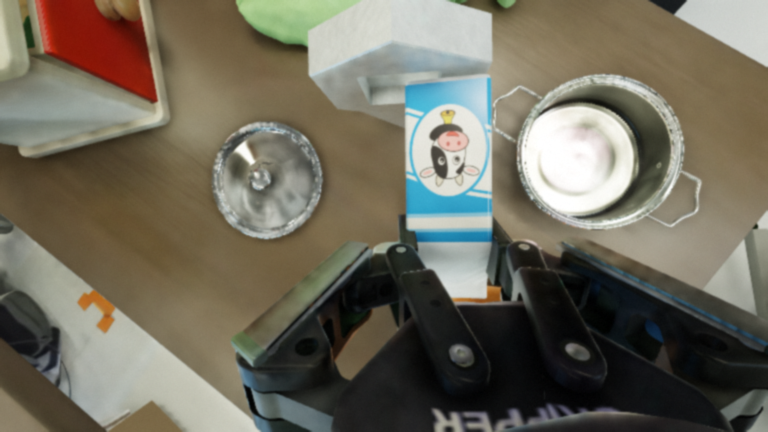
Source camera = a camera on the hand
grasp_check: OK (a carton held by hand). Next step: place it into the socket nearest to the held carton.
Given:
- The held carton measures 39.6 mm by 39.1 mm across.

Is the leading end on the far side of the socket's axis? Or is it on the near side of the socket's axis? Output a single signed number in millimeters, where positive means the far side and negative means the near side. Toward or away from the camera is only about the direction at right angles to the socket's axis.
-1
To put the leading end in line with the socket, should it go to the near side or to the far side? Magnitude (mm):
Far side, 1 mm
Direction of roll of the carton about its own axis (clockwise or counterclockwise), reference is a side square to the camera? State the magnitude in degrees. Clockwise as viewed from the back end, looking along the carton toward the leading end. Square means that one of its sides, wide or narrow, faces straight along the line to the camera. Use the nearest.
0 degrees
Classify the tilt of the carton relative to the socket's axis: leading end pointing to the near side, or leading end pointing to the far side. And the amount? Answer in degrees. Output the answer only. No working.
Far side, 1 degree
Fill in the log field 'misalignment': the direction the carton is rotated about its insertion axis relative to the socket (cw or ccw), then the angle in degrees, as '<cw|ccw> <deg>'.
ccw 4
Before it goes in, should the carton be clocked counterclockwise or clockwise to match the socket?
clockwise
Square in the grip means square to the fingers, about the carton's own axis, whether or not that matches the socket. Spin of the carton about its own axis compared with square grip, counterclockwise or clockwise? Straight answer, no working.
Counterclockwise
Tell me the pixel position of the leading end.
[446, 92]
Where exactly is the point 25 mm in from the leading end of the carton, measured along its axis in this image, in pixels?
[447, 140]
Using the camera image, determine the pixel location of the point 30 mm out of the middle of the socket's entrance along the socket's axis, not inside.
[401, 146]
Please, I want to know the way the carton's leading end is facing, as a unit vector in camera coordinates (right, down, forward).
[-0.01, -1.00, 0.00]
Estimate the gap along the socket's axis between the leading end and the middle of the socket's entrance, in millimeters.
3 mm
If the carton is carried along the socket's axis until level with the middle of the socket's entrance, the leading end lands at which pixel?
[446, 86]
